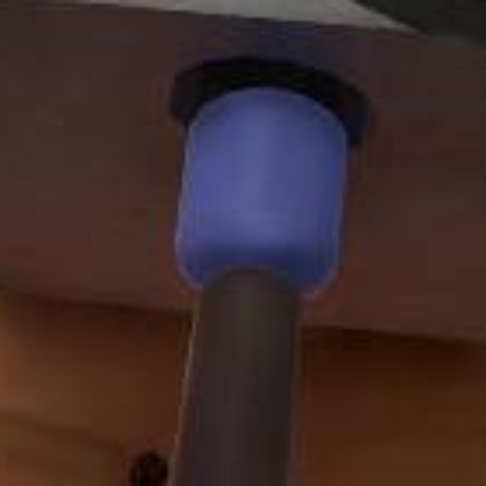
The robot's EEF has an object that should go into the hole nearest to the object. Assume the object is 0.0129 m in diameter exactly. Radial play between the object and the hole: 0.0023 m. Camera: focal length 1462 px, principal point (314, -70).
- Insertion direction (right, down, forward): [0.11, -0.81, 0.57]
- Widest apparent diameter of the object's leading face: 151 px
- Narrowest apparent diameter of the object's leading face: 80 px
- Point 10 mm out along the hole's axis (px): (254, 224)
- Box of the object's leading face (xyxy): [196, 75, 345, 157]
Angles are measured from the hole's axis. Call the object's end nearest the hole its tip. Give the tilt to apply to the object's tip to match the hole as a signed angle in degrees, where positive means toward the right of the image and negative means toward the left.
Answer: +1.6°
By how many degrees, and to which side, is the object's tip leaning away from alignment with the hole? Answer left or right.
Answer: 1.6 degrees, left
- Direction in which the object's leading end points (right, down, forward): [0.08, -0.77, 0.64]
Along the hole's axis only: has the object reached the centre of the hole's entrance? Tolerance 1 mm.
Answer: Yes
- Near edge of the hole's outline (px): (278, 58)
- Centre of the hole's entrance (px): (270, 111)
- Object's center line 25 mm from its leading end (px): (237, 415)
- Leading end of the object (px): (271, 118)
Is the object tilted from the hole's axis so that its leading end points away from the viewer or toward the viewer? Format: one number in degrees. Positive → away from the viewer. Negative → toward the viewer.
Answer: 4.5
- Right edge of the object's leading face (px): (346, 127)
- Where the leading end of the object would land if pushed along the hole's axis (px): (271, 114)
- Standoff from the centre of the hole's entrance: 0.3 mm
